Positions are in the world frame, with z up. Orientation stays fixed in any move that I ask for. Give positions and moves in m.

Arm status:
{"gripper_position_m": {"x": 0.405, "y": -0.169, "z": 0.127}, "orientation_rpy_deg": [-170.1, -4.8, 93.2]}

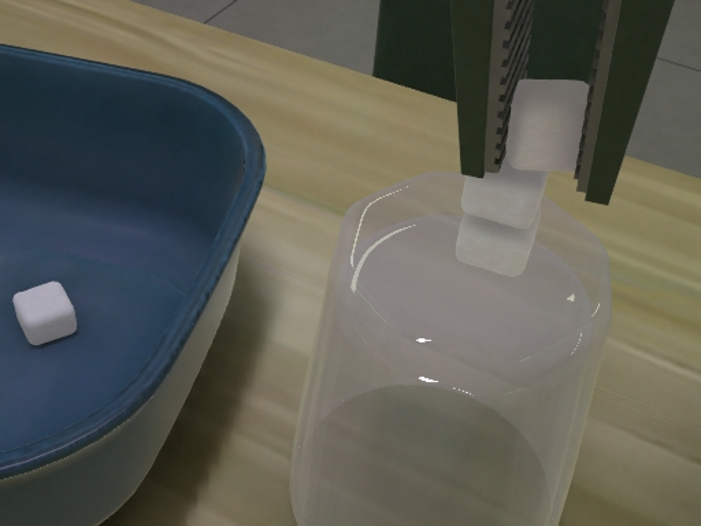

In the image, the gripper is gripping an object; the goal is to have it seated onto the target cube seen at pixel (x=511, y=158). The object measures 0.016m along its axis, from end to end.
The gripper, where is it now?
{"x": 0.405, "y": -0.169, "z": 0.127}
